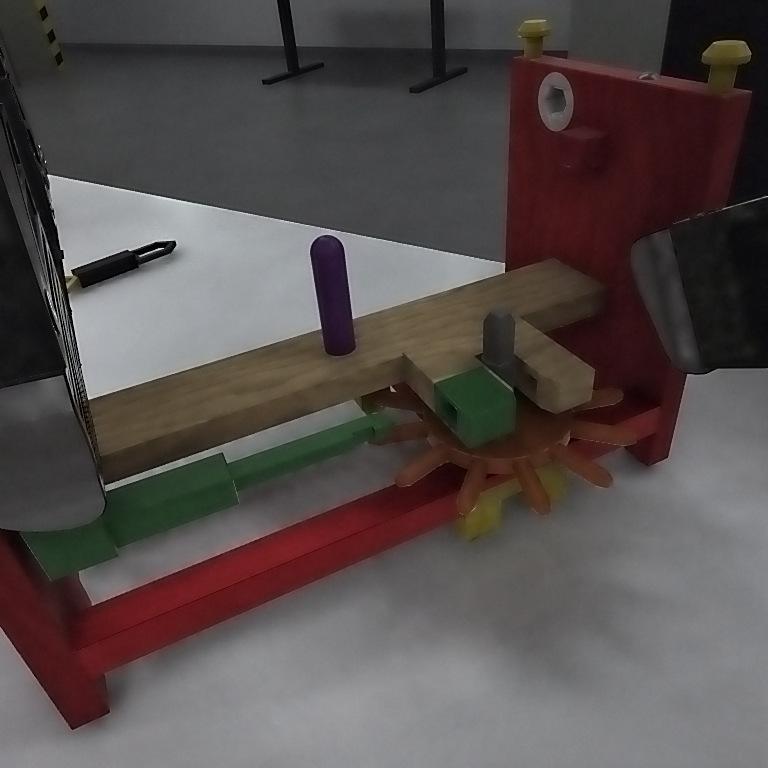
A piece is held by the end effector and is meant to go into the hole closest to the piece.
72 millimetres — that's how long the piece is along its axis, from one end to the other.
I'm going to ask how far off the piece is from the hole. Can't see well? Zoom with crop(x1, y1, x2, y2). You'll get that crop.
crop(220, 280, 510, 570)
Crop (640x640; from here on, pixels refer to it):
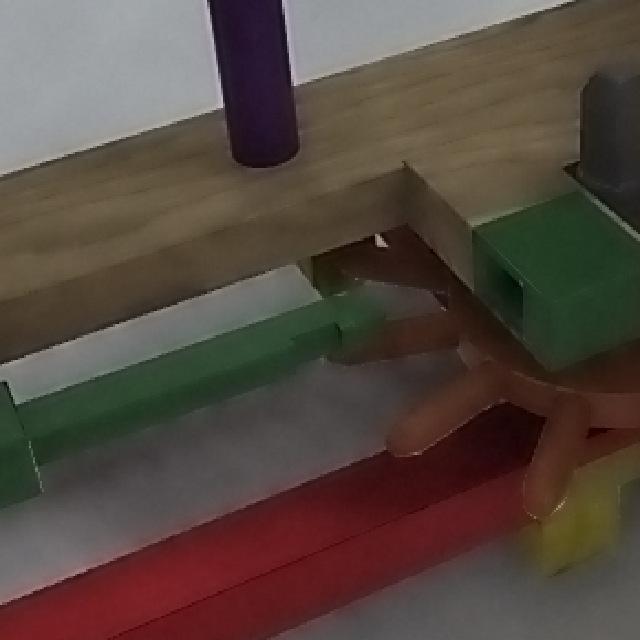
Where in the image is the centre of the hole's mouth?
(504, 293)
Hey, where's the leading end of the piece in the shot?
(383, 310)
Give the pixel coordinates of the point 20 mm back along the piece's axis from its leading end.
(192, 377)
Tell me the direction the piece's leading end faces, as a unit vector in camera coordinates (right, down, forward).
[0.90, -0.30, 0.30]
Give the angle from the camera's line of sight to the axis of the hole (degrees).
67
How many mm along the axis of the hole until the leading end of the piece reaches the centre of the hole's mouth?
13.2 mm
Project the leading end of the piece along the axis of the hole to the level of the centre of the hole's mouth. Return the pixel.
(499, 265)
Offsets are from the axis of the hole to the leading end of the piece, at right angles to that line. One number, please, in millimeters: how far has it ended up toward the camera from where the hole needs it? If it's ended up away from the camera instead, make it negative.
+1.4 mm
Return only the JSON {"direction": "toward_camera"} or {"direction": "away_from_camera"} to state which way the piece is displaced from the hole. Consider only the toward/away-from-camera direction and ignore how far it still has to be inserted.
{"direction": "toward_camera"}
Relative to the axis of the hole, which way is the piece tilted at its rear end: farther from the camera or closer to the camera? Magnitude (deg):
0°
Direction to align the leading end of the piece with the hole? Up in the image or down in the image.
Down
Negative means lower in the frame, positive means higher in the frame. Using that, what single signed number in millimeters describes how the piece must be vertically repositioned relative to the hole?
-2.8 mm
